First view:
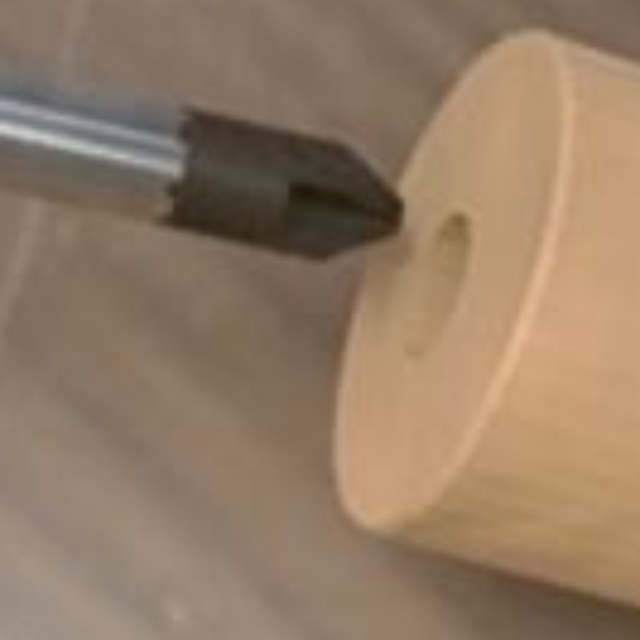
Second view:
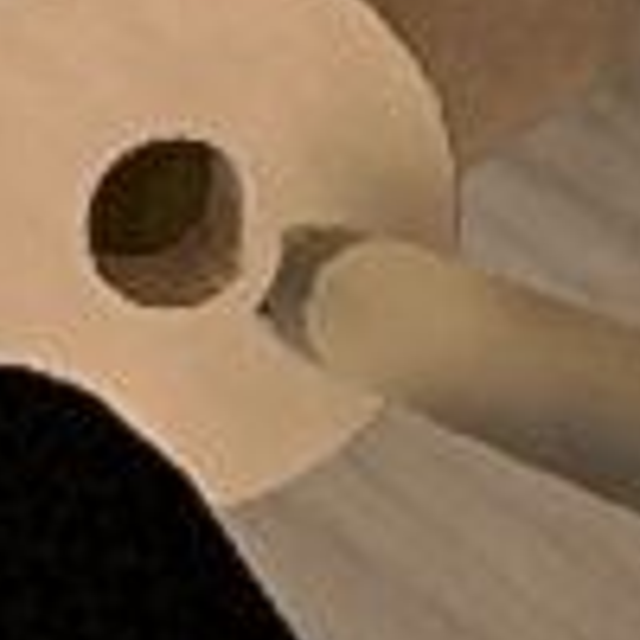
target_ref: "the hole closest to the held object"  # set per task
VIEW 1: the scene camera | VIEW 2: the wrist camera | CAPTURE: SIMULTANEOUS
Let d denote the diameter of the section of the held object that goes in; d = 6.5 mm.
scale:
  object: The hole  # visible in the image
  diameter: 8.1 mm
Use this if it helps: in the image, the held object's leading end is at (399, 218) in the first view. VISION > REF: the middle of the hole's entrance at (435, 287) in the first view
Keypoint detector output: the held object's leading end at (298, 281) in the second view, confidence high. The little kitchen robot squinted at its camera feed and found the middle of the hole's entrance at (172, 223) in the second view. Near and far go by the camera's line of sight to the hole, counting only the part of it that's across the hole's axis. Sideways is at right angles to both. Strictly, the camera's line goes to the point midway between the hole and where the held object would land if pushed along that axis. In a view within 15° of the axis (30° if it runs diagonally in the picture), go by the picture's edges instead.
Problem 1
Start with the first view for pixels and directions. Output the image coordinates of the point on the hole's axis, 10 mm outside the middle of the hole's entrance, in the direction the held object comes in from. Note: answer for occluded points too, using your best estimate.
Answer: (269, 236)

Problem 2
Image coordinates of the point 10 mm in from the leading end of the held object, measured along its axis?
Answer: (231, 180)

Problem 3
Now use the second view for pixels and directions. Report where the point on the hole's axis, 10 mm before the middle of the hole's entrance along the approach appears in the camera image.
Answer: (206, 263)

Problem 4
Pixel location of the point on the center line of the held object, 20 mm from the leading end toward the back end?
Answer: (418, 330)

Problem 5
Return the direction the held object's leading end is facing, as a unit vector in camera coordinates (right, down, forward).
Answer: [-0.35, 0.05, 0.94]

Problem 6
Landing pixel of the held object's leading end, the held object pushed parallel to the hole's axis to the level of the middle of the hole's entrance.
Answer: (292, 274)

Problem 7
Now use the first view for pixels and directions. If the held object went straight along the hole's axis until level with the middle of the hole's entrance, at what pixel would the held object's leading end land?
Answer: (424, 226)

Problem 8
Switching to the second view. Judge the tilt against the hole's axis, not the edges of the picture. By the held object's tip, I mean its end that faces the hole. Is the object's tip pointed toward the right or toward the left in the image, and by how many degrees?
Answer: Toward the left, 5°

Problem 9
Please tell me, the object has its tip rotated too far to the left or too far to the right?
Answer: Too far to the left.

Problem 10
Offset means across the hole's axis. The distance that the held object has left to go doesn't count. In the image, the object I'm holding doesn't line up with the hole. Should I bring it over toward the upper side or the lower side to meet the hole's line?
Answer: upper

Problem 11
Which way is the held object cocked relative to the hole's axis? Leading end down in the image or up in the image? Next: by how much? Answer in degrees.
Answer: 4° down

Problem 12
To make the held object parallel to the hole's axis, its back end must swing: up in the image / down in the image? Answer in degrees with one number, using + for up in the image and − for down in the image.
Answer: -4

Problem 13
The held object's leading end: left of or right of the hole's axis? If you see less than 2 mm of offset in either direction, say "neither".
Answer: Right

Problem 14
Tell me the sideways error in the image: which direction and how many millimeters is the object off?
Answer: Right, 5.7 mm

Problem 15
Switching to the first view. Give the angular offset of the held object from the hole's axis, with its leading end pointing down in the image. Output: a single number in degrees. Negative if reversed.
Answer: -4
